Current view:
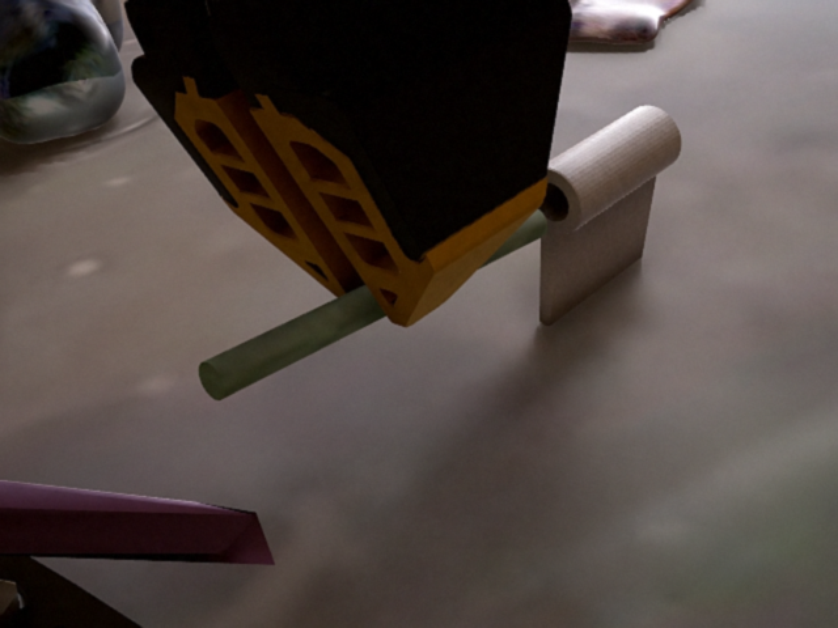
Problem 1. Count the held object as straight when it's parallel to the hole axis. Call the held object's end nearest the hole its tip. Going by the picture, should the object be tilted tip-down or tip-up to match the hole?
tip-up

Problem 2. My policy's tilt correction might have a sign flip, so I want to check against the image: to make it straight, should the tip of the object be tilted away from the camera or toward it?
The tip should be tilted toward the camera.

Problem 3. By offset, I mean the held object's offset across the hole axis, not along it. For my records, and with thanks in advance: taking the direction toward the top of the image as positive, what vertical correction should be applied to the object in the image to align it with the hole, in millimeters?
+1.9 mm

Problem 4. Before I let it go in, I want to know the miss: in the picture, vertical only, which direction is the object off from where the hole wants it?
Down
